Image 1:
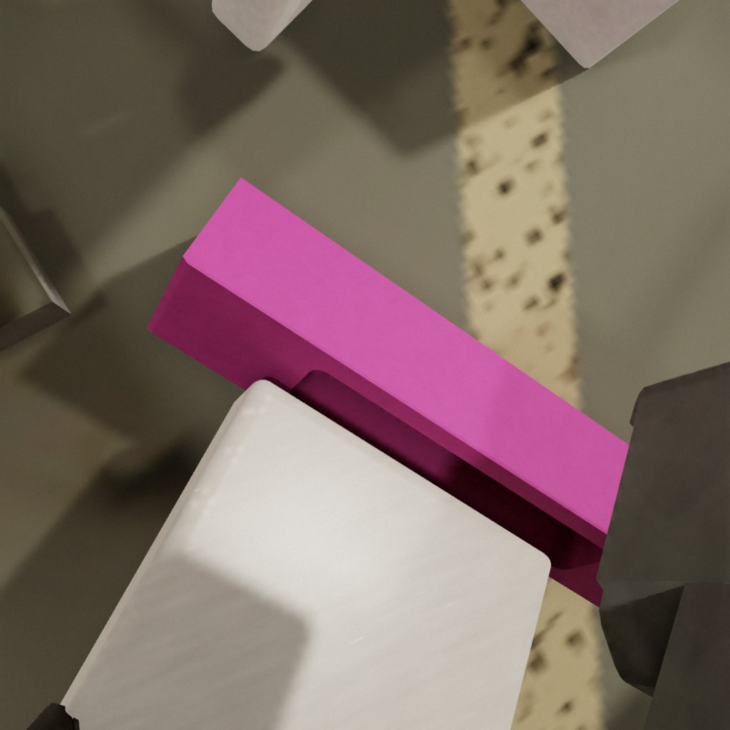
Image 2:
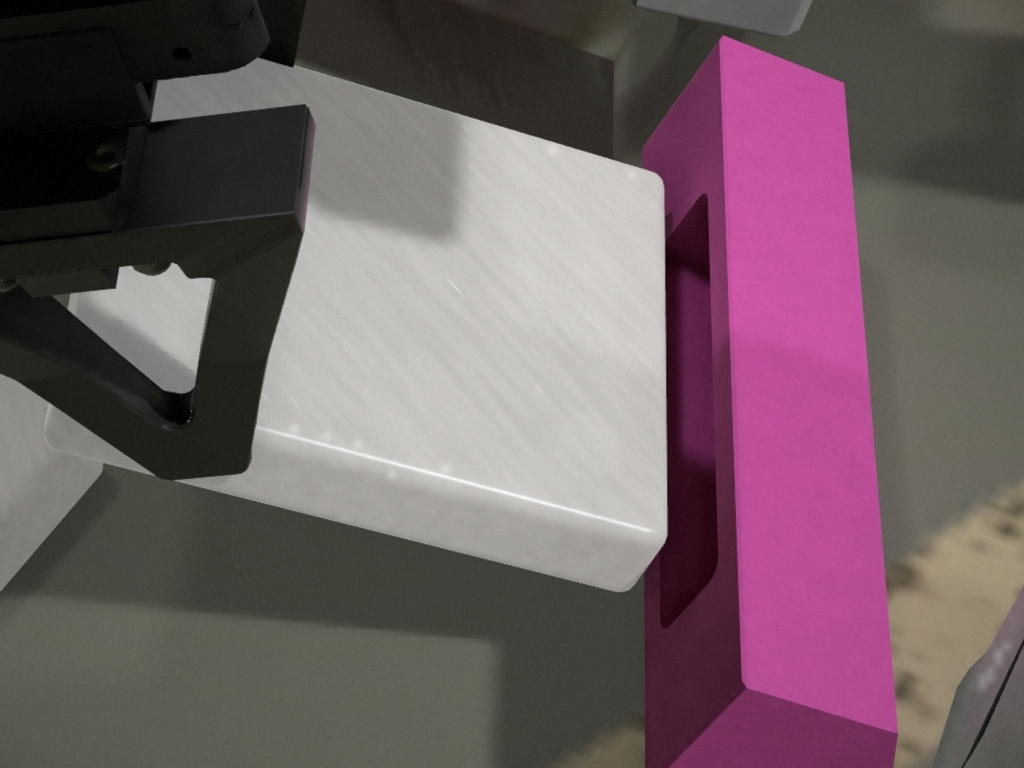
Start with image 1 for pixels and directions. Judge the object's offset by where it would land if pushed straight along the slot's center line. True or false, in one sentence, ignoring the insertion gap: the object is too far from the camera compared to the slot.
True, it is too far from the camera.
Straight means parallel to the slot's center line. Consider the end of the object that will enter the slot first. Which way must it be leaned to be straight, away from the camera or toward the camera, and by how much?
Away from the camera, 4.2°
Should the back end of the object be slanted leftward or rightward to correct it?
It should be slanted rightward.
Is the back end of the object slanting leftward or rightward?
It slants leftward.
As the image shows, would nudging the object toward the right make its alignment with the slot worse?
No
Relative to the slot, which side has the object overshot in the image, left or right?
Left
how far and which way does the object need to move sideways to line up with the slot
11 mm right
